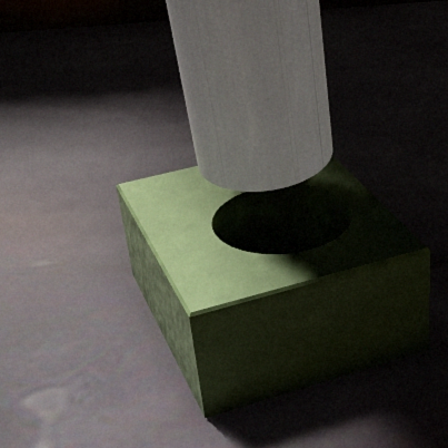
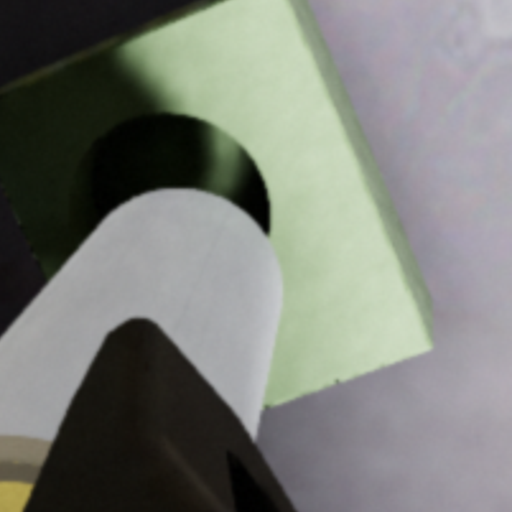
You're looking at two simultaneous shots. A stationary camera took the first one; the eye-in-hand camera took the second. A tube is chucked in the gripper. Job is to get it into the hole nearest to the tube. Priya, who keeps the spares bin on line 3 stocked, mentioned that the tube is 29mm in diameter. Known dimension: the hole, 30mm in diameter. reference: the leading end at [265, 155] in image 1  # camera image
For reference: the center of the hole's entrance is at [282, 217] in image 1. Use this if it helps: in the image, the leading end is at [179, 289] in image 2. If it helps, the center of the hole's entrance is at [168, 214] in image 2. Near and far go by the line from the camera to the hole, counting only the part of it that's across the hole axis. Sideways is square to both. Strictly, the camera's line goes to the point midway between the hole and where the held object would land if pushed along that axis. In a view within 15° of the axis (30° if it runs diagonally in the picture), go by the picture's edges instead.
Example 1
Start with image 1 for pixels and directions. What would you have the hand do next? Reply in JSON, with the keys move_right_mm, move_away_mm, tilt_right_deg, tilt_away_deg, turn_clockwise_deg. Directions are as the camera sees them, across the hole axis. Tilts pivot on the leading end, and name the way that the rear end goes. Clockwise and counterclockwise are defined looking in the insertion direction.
{"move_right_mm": 2.5, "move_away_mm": -8.5, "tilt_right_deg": 3, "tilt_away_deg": 4, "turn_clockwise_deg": 0}
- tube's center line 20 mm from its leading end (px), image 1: [252, 67]
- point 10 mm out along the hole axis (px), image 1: [278, 174]
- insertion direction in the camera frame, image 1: [0.06, 0.81, 0.58]
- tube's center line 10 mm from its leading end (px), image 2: [171, 306]
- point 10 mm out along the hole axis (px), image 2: [157, 231]
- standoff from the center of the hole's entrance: 10.6 mm
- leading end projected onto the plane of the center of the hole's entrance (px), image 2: [190, 269]
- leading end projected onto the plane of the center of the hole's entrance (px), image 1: [269, 199]
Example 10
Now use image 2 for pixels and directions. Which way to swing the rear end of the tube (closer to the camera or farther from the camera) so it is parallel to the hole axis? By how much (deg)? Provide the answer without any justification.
4 degrees farther
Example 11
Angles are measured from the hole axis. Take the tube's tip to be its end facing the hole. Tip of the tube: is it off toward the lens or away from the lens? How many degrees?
Away from the lens, 4°
